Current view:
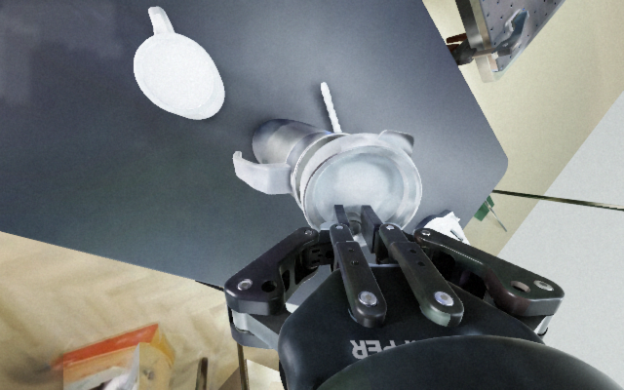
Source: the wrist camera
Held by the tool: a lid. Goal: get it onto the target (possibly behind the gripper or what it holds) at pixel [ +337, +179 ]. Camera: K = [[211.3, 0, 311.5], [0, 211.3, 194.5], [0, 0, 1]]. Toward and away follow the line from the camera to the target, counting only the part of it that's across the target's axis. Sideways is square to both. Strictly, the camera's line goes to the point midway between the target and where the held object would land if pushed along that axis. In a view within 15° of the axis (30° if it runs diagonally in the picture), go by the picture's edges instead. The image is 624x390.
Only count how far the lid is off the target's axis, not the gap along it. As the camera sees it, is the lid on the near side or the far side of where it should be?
the far side
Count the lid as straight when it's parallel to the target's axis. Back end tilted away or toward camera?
toward
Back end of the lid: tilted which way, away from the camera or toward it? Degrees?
Toward the camera, 14°
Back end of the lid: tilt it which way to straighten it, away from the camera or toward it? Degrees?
Away from the camera, 14°
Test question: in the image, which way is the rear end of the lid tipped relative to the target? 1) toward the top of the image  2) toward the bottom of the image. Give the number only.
2
